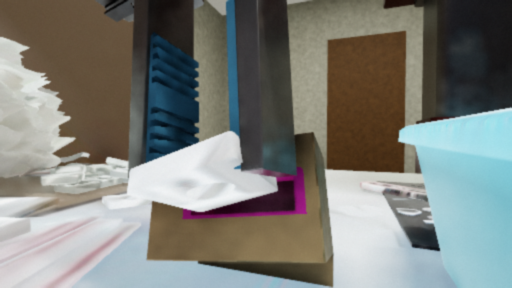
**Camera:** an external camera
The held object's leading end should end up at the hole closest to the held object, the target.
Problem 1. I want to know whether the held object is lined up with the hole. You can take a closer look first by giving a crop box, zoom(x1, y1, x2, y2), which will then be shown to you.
zoom(100, 48, 340, 288)
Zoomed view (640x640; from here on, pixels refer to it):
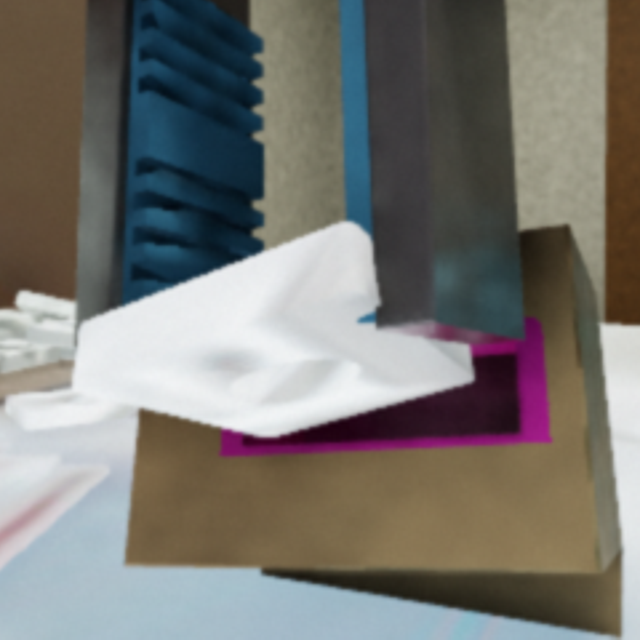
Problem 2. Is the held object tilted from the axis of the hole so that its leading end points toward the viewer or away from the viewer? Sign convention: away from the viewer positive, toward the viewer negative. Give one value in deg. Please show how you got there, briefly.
If it were straight, the held object would be seen about 24° from end-on
It's seen about 35° from end-on
Its back end leans 35 - 24 = 11° away from the viewer, so its leading end points toward the viewer
Final answer: -11
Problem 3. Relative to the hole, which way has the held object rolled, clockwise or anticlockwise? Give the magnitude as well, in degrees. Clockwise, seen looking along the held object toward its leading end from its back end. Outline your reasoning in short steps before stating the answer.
Across its leading end, its midline runs from x=362, y=356 to x=366, y=411
Matched to the hole, that would run from x=365, y=356 to x=362, y=412
So it's rolled about 9° anticlockwise
Final answer: anticlockwise, 9°
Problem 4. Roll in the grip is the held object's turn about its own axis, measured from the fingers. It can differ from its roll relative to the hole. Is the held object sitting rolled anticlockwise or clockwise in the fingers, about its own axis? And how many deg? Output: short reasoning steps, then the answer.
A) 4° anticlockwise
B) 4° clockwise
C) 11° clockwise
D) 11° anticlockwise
Across its leading end, its midline runs from x=362, y=356 to x=366, y=411
Square in the fingers, that would run from x=366, y=356 to x=361, y=412
So it's rolled about 11° anticlockwise
Final answer: D
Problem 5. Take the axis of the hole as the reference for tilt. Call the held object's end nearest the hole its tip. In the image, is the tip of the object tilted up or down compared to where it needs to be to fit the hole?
down
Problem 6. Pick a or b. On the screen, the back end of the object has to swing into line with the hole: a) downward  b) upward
a
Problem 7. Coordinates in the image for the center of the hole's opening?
x=372, y=389
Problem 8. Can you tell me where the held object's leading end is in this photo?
x=364, y=383
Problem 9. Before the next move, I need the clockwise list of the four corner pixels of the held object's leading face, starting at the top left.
x=266, y=386, x=469, y=323, x=478, y=380, x=267, y=438
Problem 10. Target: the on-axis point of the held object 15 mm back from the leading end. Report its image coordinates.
x=292, y=350
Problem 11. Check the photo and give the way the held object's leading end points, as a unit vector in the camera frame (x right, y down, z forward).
[0.46, 0.38, 0.80]
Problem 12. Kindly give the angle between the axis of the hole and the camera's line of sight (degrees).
24°
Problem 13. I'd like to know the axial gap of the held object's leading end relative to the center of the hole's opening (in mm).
3.0 mm
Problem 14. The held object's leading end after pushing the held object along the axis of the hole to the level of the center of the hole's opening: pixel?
x=373, y=386
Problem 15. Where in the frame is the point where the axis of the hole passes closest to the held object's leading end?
x=363, y=386
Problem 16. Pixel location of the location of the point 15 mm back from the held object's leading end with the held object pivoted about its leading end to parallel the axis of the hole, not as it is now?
x=308, y=365
